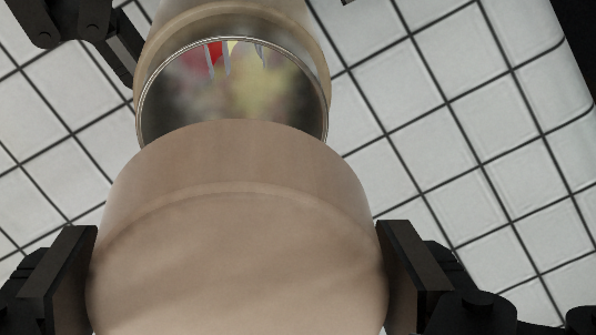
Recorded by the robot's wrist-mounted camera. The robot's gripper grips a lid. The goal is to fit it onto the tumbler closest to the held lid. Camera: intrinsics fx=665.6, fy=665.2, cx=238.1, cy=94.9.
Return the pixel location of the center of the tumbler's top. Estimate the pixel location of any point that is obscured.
[232, 126]
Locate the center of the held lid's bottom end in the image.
[237, 229]
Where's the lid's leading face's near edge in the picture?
[237, 116]
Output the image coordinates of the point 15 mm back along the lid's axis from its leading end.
[237, 274]
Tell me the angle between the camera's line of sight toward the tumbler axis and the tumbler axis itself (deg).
26.8
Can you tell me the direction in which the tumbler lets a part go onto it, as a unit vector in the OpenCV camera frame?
[-0.01, -0.41, 0.91]
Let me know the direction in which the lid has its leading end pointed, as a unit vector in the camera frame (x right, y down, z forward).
[0.00, -0.50, 0.87]
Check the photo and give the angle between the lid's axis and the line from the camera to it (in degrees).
41.1
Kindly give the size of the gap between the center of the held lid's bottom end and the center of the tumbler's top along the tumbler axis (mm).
40.0
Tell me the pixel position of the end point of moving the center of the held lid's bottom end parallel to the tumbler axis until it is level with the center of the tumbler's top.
[236, 149]
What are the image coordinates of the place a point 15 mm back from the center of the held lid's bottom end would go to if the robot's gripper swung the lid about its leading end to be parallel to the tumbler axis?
[237, 269]
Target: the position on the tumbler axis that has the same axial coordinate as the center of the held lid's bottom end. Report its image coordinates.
[231, 203]
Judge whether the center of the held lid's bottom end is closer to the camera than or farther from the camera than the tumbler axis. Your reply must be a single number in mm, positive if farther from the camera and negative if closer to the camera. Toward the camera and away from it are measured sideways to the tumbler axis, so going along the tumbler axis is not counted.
7.5
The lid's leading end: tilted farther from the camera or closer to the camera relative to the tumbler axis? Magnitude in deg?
5.7 degrees closer
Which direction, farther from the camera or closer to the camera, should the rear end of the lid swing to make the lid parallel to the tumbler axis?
Closer
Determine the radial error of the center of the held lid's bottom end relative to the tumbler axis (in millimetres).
7.6
